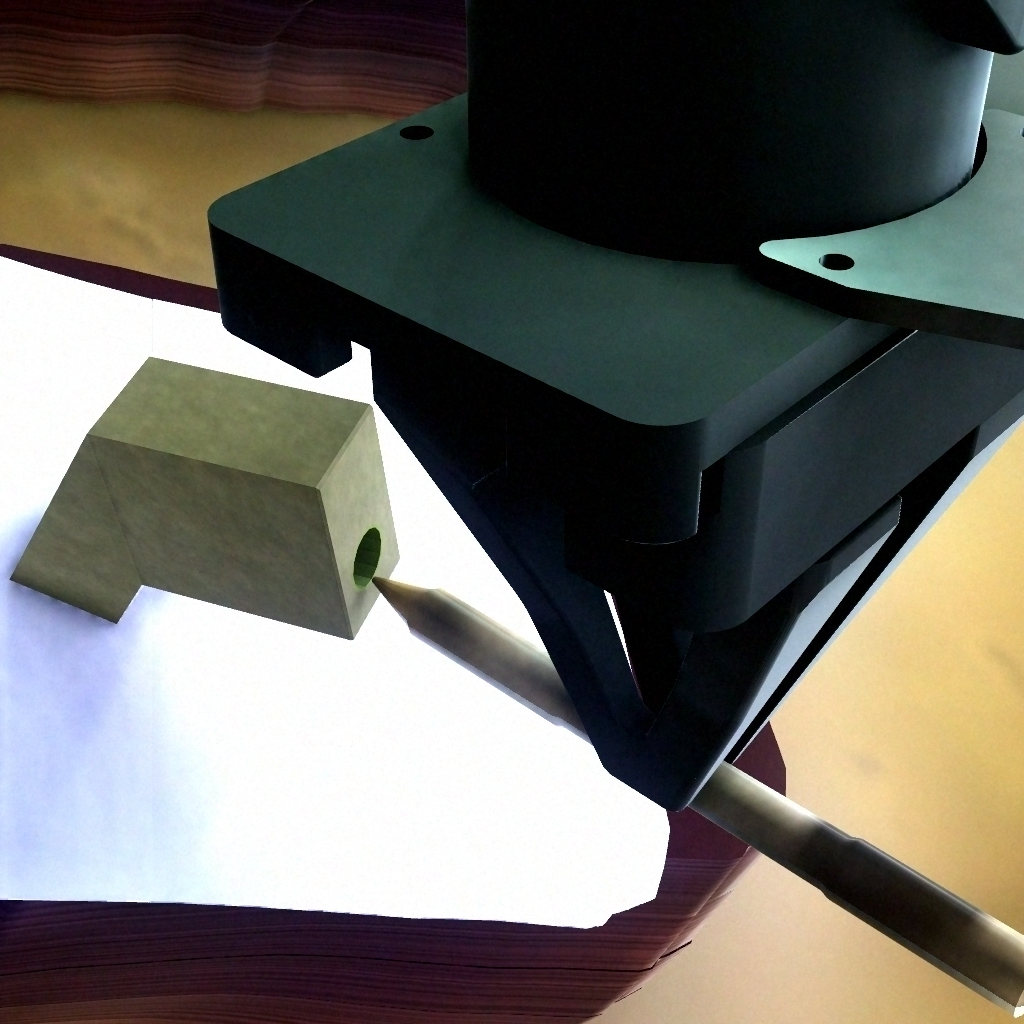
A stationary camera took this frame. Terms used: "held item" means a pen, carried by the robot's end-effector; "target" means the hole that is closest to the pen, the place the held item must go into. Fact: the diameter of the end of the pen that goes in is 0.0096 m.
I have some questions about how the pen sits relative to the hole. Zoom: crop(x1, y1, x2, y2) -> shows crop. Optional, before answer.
crop(310, 480, 520, 690)
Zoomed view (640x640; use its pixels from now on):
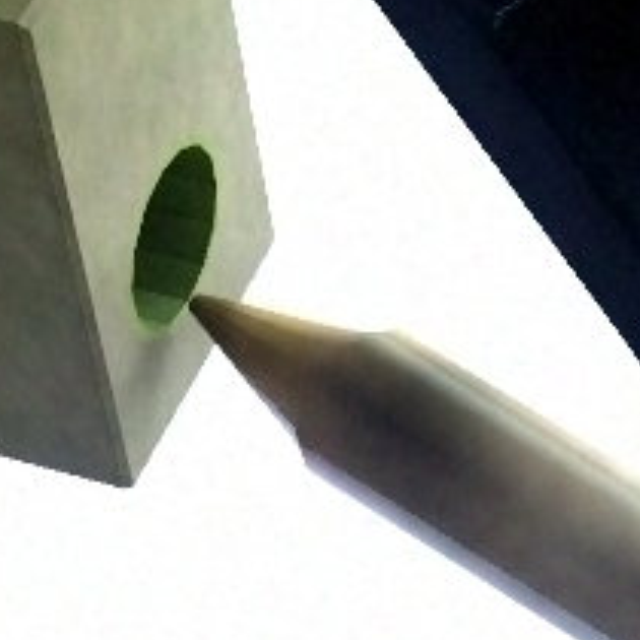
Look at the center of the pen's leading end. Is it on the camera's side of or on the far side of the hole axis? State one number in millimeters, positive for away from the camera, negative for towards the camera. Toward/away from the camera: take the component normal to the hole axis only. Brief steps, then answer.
Leading end at (195, 302), hole at (175, 237)
Gap along the axis ≈ 1.2 mm
Pushed straight in, it lands at (177, 298)
Its miss has a component of 17.4 px away from the camera
Scale that way ≈ 6.57 px/mm
Offset = 17.4 / 6.57 = 2.6 mm
=> 2.6
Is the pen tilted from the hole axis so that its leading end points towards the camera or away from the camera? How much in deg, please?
Away, 15°
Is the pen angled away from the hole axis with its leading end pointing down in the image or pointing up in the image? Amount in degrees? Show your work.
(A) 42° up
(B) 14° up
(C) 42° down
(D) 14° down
Leading end at (195, 302)
20 mm back along its center line: (448, 458)
If it were straight, that would be at (517, 384)
The difference has a component of 87.6 px down in the image
At about 18.03 px/mm, that's 87.6 / 18.03 = 4.9 mm
Its back end leans asin(4.9 / 20) = 14° that way, so its leading end points up in the image
=> B
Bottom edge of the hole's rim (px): (151, 331)
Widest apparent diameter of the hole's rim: 189 px
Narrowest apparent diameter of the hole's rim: 71 px
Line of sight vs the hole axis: 68°
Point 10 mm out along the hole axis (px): (335, 277)
